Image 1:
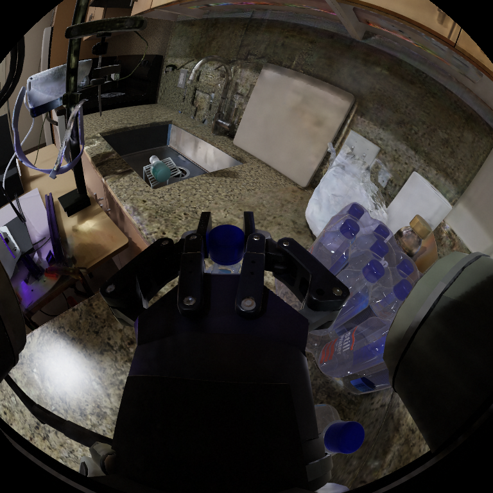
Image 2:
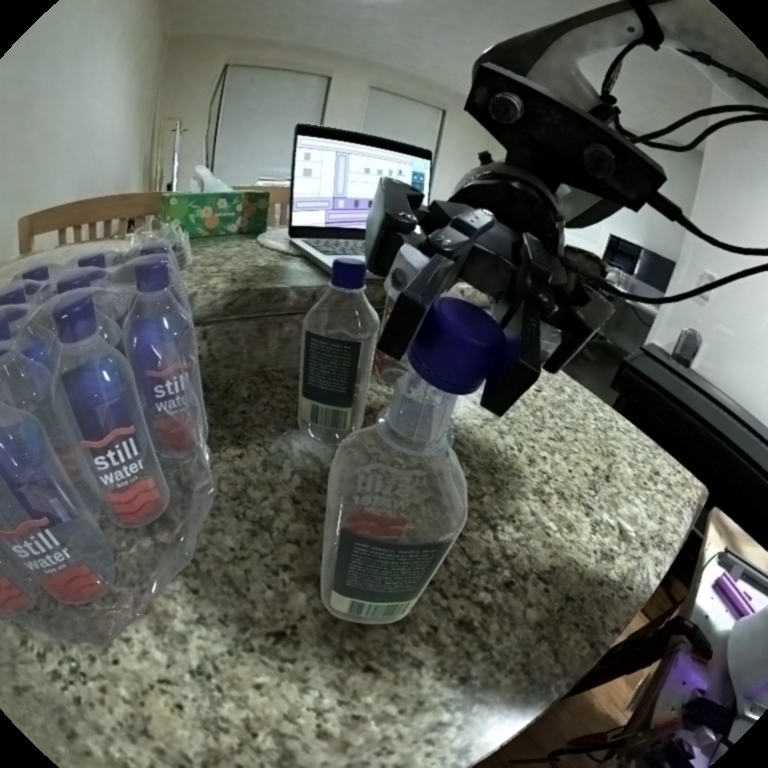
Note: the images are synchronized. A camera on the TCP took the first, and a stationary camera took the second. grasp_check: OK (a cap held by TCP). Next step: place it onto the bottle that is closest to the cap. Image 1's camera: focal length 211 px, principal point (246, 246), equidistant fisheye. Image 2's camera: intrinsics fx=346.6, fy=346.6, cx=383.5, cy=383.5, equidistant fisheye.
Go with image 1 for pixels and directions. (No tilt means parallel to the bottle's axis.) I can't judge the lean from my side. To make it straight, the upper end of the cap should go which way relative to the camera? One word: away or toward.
toward

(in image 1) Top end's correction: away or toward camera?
toward
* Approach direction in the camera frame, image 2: [-0.17, 0.83, 0.53]

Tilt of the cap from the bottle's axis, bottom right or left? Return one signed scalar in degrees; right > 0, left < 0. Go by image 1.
14

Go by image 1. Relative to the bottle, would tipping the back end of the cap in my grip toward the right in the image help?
Yes
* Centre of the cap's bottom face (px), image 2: (444, 364)
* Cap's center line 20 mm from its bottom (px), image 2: (471, 320)

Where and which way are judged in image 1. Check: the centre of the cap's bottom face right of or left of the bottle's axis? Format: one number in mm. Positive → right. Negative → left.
-4
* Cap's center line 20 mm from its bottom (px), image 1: (226, 234)
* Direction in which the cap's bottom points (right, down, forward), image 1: [-0.06, 0.76, 0.65]
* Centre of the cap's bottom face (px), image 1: (226, 253)
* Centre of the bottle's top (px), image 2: (427, 387)
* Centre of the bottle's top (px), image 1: (228, 264)
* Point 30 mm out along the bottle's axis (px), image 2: (447, 313)
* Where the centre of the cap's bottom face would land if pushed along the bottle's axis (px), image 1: (223, 261)
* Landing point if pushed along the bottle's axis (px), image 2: (436, 393)
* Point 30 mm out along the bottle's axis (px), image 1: (236, 241)
